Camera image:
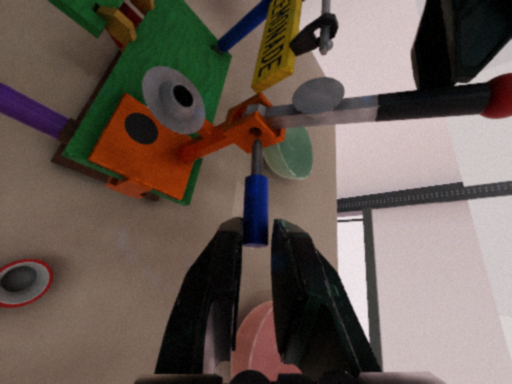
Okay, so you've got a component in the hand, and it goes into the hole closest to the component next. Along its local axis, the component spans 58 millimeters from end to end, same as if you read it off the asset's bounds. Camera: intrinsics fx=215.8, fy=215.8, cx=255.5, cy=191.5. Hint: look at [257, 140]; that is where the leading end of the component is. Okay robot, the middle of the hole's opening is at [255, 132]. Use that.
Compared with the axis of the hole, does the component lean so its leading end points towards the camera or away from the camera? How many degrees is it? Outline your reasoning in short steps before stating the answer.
Leading end at [257, 140]
50 mm back along its center line: [255, 227]
If it were straight, that would be at [241, 226]
The difference has a component of 0.0 px towards the camera
At about 0.51 px/mm, that's 0.0 / 0.51 = 0.0 mm
Its back end leans asin(0.0 / 50) = 0° that way
So: 0°
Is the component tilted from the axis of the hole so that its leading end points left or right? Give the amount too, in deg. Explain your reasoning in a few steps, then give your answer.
Leading end at [257, 140]
50 mm back along its center line: [255, 227]
If it were straight, that would be at [241, 226]
The difference has a component of 13.9 px right
At about 2.1 px/mm, that's 13.9 / 2.1 = 6.6 mm
Its back end leans asin(6.6 / 50) = 8° that way, so its leading end points left
So: 8° left
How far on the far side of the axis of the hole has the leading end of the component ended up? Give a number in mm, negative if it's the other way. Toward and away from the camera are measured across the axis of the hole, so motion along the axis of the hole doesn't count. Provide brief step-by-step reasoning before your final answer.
Leading end at [257, 140], hole at [255, 132]
Gap along the axis ≈ 2.3 mm
Pushed straight in, it lands at [258, 137]
Its miss has a component of 4.6 px away from the camera
Scale that way ≈ 1.13 px/mm
Offset = 4.6 / 1.13 = 4.1 mm
So: 4.1
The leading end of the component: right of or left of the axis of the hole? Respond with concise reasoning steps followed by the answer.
Leading end at [257, 140], hole at [255, 132]
Gap along the axis ≈ 2.3 mm
Pushed straight in, it lands at [258, 137]
Its miss has a component of 4.0 px right
Scale that way ≈ 1.78 px/mm
Offset = 4.0 / 1.78 = 2.2 mm
So: right
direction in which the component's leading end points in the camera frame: [0.02, -0.92, 0.38]
